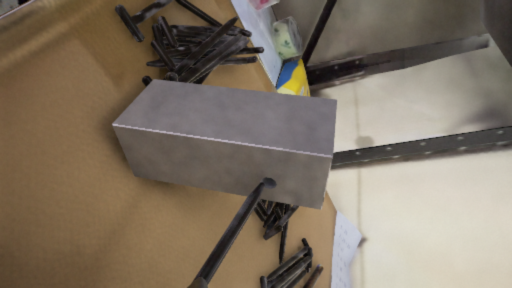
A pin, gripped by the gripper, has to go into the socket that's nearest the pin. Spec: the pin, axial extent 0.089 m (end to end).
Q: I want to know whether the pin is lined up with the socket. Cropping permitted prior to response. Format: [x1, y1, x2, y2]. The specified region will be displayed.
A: [200, 150, 300, 250]
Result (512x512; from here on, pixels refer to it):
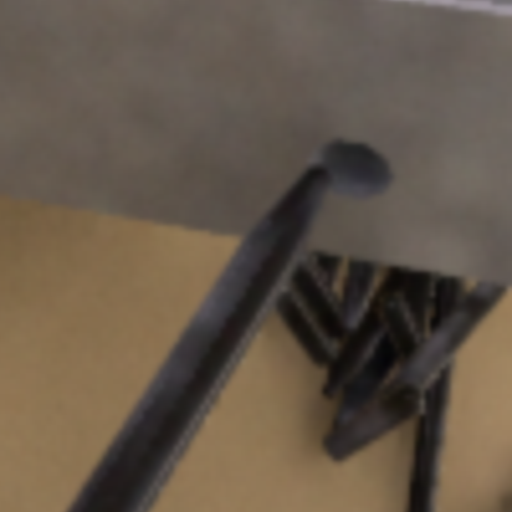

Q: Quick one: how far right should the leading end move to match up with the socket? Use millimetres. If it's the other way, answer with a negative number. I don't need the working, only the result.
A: +2.2

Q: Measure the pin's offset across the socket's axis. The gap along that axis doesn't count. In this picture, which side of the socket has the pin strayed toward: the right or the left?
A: It has strayed toward the left.

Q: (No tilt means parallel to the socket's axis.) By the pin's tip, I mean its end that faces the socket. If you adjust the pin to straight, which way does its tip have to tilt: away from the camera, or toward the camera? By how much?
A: Away from the camera, 8.5 degrees

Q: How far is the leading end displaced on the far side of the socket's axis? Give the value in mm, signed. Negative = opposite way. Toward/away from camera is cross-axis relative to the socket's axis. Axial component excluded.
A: -0.7

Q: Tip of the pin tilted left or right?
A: Right

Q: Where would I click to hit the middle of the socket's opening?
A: [350, 170]

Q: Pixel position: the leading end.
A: [323, 169]

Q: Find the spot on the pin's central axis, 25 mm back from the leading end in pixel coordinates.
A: [159, 431]

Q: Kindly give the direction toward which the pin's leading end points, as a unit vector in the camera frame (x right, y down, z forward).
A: [0.48, -0.67, 0.57]

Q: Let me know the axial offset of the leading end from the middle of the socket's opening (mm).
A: 1.3 mm

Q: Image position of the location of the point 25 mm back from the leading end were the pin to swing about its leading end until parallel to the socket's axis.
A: [244, 443]

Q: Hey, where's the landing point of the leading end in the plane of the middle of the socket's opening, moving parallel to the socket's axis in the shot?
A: [326, 157]
